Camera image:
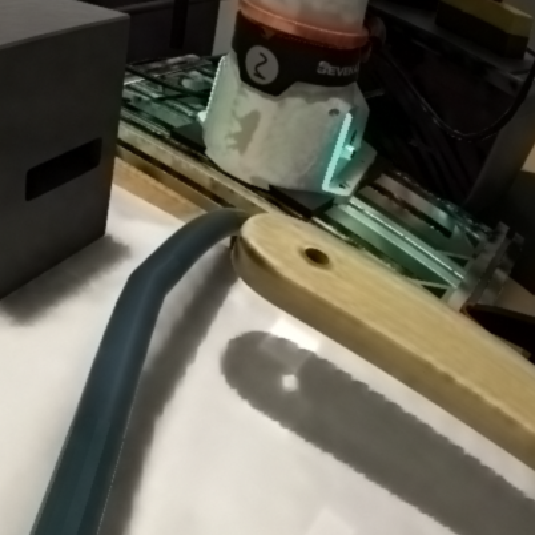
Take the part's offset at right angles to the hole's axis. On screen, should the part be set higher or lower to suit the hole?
lower

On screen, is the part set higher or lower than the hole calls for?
higher

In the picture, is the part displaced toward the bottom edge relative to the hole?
No

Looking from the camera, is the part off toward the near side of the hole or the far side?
Far side

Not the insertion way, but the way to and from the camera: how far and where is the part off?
7.5 mm too far from the camera

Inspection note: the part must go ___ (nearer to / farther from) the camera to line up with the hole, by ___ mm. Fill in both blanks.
Nearer to, 7.5 mm

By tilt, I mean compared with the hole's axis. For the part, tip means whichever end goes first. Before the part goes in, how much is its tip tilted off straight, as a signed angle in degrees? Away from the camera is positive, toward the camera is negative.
-4.4°

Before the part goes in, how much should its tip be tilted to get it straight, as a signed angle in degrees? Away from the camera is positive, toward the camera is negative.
+4.4°
